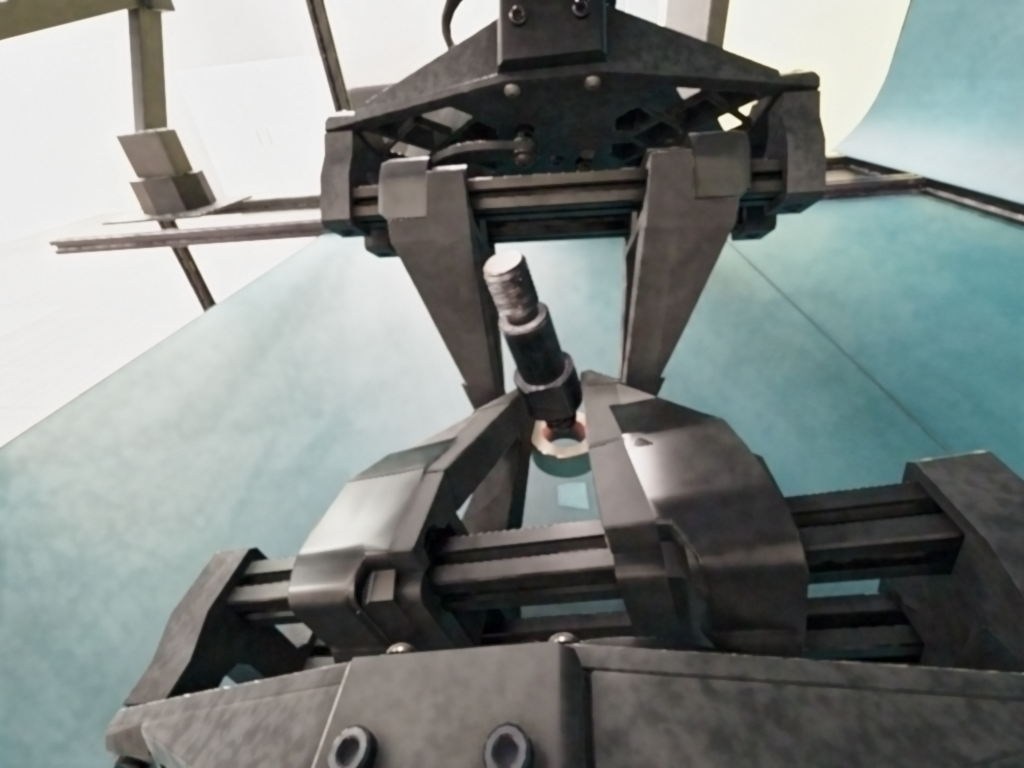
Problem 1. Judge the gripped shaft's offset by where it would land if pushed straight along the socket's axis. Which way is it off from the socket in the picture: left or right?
Left
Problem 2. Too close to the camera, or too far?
Too far.
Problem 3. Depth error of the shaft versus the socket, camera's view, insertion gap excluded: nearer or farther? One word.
farther
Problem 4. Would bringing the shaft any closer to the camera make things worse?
No
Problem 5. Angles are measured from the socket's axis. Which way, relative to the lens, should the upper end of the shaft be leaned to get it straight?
Away from the lens
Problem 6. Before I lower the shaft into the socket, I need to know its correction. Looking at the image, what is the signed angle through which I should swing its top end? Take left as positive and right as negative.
-12°
